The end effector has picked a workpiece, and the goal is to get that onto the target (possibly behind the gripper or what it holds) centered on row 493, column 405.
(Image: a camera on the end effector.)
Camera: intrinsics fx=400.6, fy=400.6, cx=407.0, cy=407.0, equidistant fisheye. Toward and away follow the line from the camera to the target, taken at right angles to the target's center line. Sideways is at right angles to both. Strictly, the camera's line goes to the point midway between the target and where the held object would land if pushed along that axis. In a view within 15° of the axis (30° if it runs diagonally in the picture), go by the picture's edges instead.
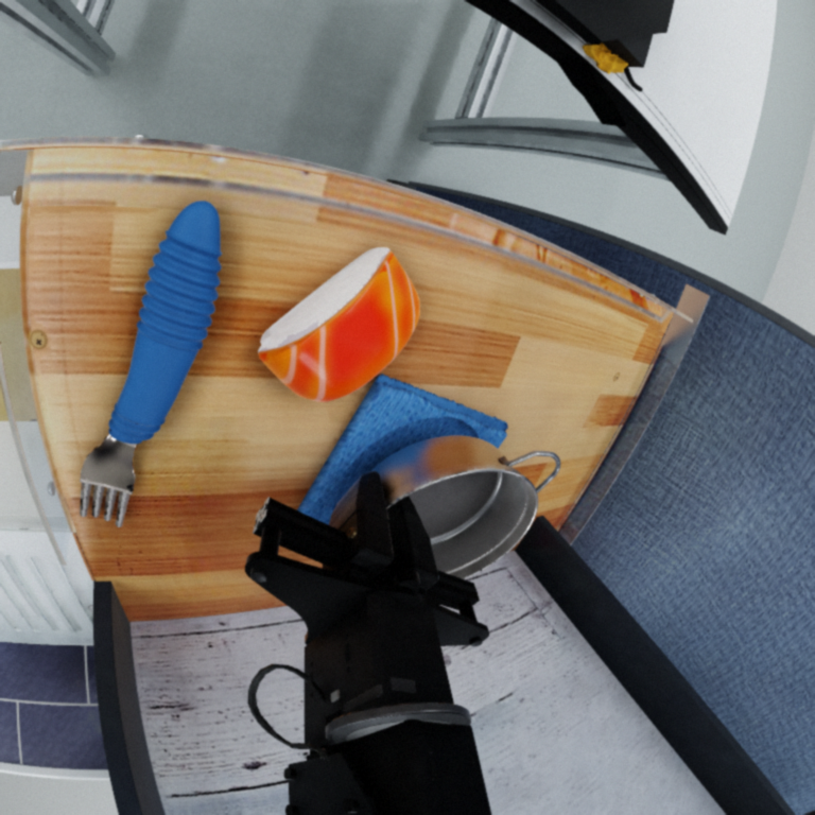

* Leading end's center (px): x=430, y=496
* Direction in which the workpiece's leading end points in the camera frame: [-0.28, -0.58, 0.77]
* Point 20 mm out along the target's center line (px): x=421, y=518
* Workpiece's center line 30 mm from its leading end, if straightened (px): x=458, y=536
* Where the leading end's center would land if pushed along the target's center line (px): x=421, y=483
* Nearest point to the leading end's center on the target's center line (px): x=414, y=506
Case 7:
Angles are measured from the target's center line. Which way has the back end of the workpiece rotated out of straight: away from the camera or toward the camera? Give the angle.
Toward the camera, 4°
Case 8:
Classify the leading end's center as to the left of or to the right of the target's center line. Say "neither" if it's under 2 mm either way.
Right
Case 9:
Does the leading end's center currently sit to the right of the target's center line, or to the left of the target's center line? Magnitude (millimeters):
Right, 10.7 mm
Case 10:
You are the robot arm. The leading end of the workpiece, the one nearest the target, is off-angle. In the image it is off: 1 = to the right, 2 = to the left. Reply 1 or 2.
1
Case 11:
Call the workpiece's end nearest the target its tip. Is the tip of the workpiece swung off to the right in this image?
Yes.
